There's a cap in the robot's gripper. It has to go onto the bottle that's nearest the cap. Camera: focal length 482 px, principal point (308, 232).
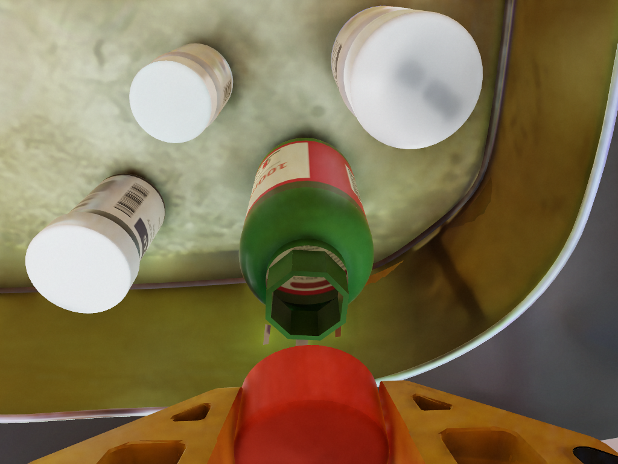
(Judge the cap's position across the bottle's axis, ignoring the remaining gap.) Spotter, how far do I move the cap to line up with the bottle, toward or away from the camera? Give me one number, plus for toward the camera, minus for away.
+1.5 mm

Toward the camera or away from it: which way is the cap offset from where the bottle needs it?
Away
